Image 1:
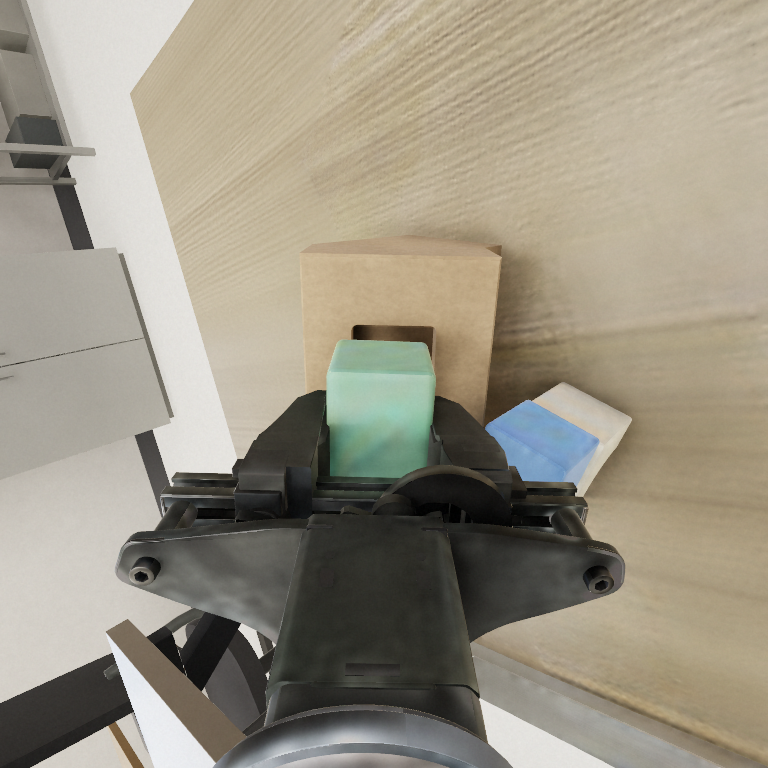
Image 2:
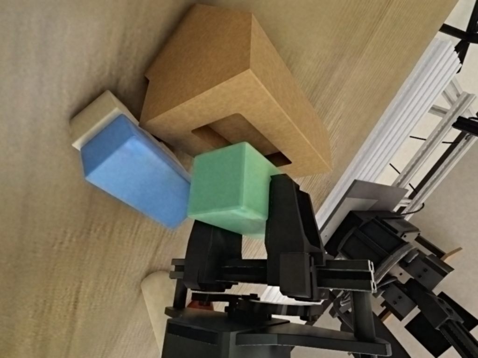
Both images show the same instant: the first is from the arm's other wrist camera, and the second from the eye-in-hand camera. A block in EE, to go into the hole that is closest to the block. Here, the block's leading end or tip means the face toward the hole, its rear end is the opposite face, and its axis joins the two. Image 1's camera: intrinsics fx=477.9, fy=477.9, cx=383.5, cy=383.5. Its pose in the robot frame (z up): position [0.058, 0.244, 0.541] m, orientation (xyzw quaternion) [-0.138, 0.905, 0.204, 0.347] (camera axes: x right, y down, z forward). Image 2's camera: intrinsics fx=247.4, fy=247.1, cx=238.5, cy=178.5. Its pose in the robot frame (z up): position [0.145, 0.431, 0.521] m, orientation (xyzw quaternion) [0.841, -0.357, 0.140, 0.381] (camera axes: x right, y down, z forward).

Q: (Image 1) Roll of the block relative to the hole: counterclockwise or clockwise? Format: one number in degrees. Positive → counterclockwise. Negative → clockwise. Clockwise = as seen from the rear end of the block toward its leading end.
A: -1
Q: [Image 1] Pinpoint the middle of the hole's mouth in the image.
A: (391, 403)
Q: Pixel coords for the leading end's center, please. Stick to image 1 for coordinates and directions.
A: (379, 421)
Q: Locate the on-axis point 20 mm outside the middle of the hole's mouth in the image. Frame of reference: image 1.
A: (392, 427)
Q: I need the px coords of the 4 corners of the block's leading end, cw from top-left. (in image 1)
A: (336, 337), (428, 341), (417, 494), (336, 492)
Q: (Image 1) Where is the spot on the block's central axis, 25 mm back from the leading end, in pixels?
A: (378, 459)
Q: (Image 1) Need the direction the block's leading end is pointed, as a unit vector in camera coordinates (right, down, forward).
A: [0.01, -0.37, 0.93]
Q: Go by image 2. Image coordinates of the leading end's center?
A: (252, 171)
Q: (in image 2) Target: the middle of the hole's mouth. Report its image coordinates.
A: (246, 148)
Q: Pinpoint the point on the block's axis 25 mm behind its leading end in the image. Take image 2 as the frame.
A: (250, 218)
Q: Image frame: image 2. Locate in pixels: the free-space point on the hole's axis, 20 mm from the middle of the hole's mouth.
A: (245, 181)
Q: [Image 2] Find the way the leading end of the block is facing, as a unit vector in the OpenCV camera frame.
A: [0.05, -0.92, 0.39]
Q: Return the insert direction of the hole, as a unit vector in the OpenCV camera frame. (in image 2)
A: [0.05, -0.92, 0.39]
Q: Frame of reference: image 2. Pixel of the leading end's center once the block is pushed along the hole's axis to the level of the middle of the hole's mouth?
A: (252, 146)
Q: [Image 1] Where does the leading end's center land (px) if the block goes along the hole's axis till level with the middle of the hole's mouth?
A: (380, 403)
